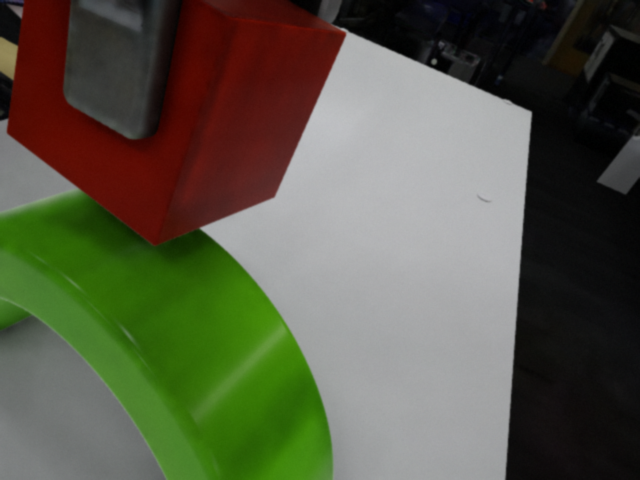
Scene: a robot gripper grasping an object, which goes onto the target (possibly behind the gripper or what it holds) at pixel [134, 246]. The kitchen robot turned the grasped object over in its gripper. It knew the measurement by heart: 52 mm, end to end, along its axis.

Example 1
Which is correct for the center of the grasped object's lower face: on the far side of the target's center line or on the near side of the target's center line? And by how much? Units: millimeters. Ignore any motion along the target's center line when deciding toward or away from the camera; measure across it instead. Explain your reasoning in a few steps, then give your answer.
Leading end at (154, 169), target at (134, 246)
Gap along the axis ≈ 9.3 mm
Pushed straight on, it lands at (150, 197)
Its miss has a component of 50.7 px to the far side
Scale that way ≈ 2.25 px/mm
Offset = 50.7 / 2.25 = 22.5 mm
Answer: 22.5 mm to the far side
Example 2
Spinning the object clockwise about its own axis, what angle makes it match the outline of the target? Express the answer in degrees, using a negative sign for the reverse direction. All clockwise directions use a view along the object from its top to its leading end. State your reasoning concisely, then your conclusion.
Across its leading end, its midline runs from (89, 123) to (224, 219)
Matched to the target, that would run from (91, 123) to (223, 219)
So it's rolled about 1° counterclockwise
Answer: 1
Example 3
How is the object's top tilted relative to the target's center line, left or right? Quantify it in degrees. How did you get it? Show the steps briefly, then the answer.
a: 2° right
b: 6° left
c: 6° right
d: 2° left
Leading end at (154, 169)
30 mm back along its center line: (184, 65)
If it were straight, that would be at (170, 63)
The difference has a component of 14.5 px right
At about 4.34 px/mm, that's 14.5 / 4.34 = 3.3 mm
Its top leans asin(3.3 / 30) = 6° that way, so its leading end points left
Answer: c
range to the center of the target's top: 13.8 cm
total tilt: 7°
